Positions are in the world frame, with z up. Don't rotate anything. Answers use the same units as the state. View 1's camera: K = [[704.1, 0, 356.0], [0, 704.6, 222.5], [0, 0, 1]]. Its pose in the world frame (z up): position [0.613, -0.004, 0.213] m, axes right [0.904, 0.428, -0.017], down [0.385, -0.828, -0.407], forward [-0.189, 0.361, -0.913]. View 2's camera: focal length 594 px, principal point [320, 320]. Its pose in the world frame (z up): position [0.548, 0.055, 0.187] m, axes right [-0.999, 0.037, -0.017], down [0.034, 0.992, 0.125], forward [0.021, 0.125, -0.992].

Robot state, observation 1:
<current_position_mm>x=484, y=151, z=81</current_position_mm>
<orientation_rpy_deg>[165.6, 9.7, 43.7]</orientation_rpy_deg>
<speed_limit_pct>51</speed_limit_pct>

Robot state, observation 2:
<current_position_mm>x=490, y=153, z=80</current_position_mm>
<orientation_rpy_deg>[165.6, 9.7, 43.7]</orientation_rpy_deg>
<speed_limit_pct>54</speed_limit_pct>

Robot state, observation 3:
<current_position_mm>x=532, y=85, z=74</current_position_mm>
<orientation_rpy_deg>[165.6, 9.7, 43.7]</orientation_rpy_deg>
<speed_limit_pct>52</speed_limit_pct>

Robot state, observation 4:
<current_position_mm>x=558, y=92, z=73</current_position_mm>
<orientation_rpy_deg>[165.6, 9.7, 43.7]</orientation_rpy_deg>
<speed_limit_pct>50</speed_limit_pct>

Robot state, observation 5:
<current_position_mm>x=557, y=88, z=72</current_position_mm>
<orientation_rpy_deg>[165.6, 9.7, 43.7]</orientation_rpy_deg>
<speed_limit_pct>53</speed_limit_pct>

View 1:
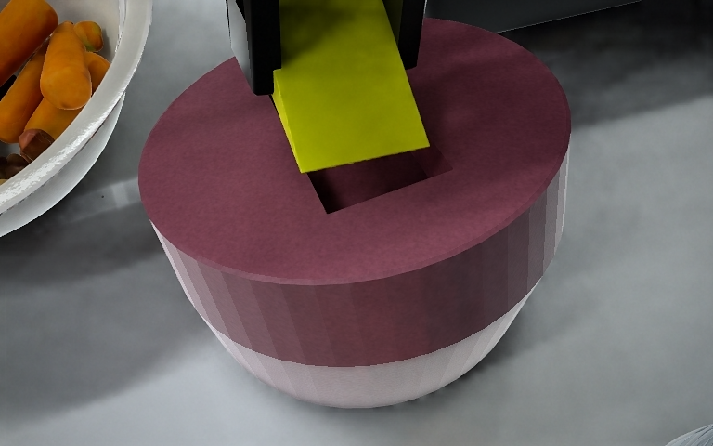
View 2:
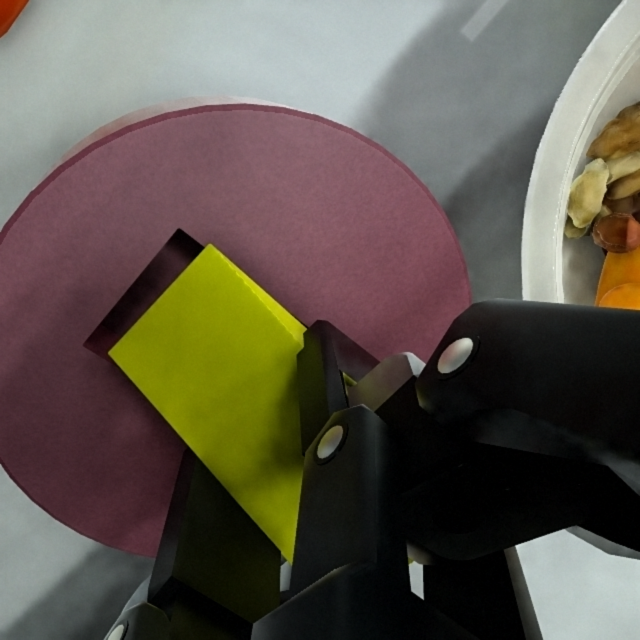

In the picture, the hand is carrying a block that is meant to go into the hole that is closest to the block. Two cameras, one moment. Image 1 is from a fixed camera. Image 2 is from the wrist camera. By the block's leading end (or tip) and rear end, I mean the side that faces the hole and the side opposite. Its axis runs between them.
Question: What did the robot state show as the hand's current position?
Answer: x=557, y=88, z=72
